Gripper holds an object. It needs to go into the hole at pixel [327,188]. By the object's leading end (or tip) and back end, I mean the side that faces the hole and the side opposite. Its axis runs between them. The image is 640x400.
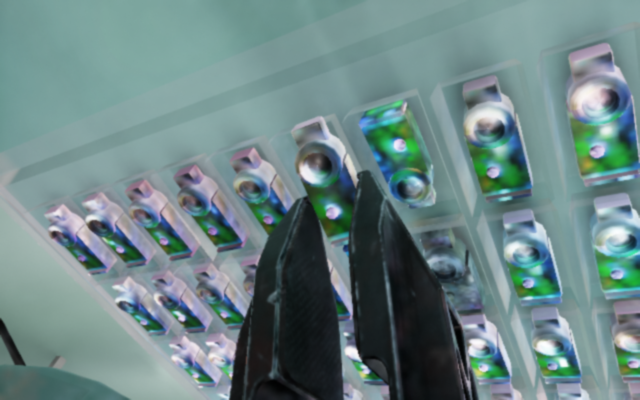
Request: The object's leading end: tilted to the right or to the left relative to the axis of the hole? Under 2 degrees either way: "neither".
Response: neither
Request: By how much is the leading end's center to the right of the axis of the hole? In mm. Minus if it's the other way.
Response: +0.2
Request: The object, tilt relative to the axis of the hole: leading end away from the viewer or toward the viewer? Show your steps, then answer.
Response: If it were straight, the object would be seen about 39° from end-on
It's seen about 24° from end-on
Its back end leans 39 - 24 = 15° toward the viewer, so its leading end points away from the viewer
Final answer: away
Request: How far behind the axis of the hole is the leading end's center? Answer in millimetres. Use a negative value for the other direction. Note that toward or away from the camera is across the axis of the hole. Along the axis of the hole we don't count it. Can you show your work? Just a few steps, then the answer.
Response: Leading end at (333, 176), hole at (327, 188)
Gap along the axis ≈ 8.9 mm
Pushed straight in, it lands at (340, 157)
Its miss has a component of 33.2 px toward the viewer
Scale that way ≈ 2.71 px/mm
Offset = 33.2 / 2.71 = 12.3 mm
Final answer: -12.3
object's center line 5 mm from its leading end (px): (330, 183)
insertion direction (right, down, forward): [0.25, -0.62, 0.74]
